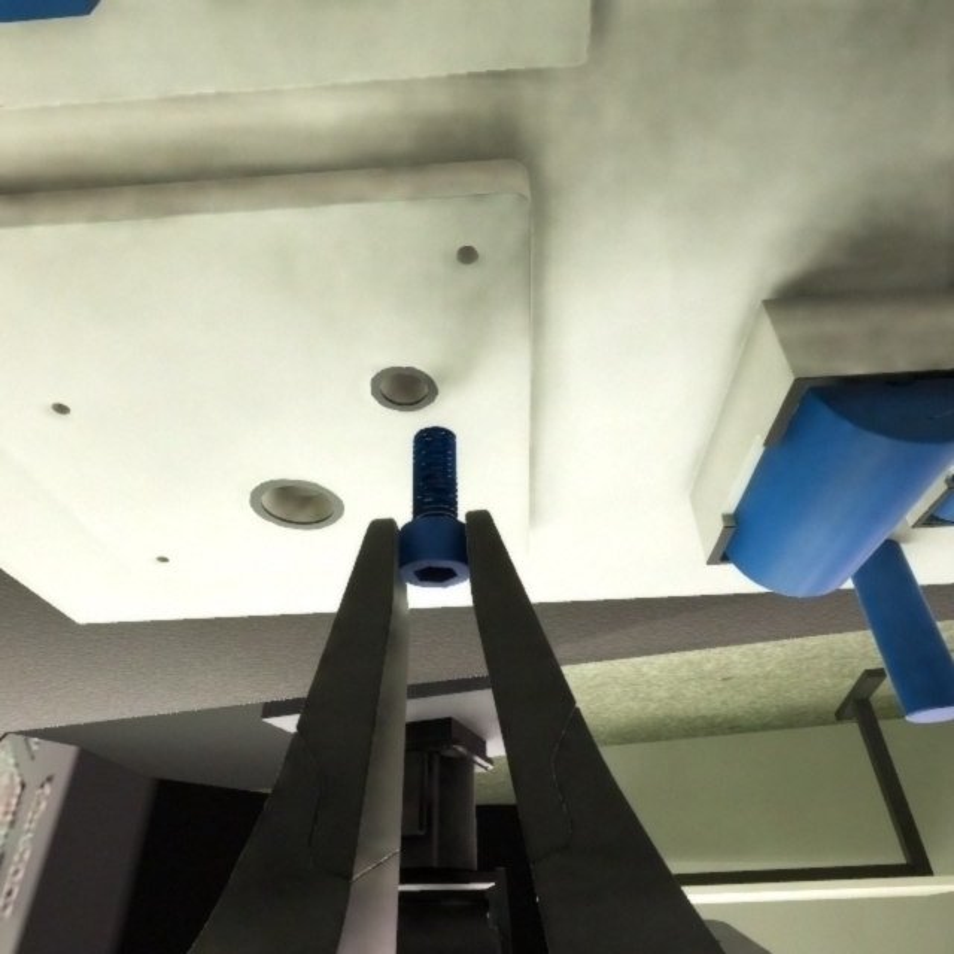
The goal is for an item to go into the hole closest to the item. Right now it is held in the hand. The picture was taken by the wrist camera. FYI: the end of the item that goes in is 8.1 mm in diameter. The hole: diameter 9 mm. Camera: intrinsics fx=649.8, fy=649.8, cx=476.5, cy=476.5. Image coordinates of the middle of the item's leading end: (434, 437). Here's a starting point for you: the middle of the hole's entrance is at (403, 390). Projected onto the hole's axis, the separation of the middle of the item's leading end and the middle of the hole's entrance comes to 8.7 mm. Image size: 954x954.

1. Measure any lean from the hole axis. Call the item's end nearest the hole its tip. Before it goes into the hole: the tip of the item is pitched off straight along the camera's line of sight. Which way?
Toward the lens
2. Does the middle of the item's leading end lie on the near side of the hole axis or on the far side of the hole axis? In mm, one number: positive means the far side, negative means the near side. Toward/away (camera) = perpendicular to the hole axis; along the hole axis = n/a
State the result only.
+3
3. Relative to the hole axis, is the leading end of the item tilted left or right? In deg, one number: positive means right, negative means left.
-1
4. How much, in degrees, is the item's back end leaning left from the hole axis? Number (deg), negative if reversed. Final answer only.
-1
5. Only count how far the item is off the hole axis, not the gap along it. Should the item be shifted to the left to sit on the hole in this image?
Yes
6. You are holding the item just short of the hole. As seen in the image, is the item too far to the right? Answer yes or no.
Yes
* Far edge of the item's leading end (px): (433, 449)
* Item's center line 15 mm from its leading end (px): (435, 506)
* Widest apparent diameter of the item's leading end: 43 px
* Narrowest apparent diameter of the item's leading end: 25 px
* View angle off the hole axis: 47°
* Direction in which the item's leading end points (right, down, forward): [-0.04, -0.85, 0.52]
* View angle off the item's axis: 55°
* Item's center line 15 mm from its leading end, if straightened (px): (433, 503)
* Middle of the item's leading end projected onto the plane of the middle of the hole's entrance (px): (435, 403)
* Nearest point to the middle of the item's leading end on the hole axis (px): (401, 424)
